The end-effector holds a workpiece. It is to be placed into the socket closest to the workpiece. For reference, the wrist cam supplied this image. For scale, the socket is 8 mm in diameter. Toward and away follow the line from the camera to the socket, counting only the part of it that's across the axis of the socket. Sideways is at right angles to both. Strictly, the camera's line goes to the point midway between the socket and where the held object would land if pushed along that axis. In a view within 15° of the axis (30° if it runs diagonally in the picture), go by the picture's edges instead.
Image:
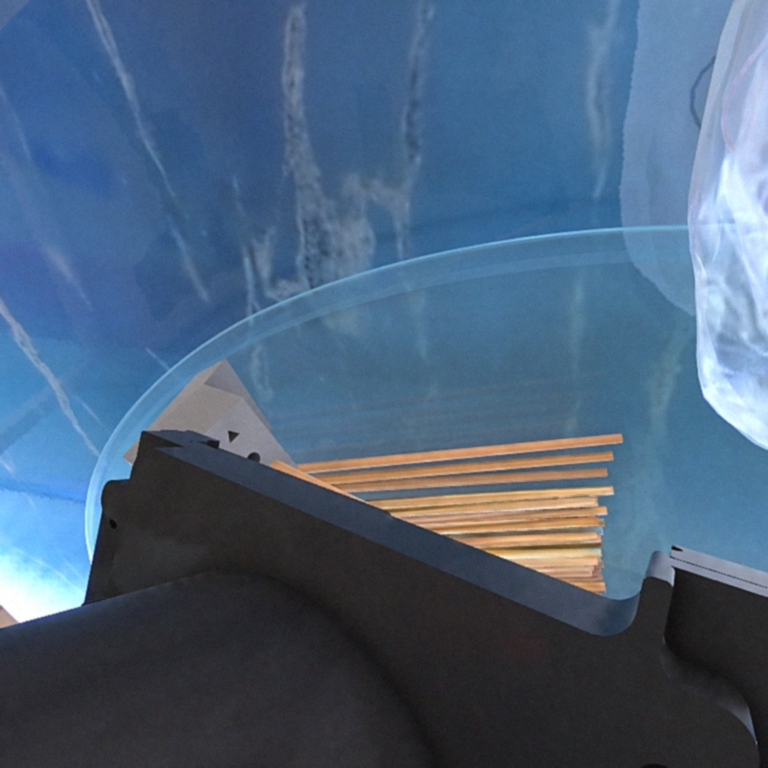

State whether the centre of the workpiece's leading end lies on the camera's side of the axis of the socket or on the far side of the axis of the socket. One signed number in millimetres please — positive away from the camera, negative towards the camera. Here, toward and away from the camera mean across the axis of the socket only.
3.2
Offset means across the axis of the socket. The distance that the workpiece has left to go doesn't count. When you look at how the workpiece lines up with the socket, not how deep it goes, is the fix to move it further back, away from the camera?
No
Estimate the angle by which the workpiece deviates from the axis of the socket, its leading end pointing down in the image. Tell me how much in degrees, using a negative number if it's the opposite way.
0
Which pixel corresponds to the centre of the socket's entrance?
(253, 459)
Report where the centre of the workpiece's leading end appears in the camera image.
(275, 466)
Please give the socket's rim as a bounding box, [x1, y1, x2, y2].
[246, 452, 260, 467]
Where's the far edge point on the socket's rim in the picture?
(259, 462)
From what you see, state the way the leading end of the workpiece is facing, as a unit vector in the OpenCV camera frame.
[-0.70, -0.15, 0.70]
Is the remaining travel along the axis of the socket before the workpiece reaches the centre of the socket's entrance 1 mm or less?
No
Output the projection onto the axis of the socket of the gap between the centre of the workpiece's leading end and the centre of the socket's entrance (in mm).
15.1
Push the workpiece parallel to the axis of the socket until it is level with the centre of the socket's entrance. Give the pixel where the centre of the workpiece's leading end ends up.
(259, 459)
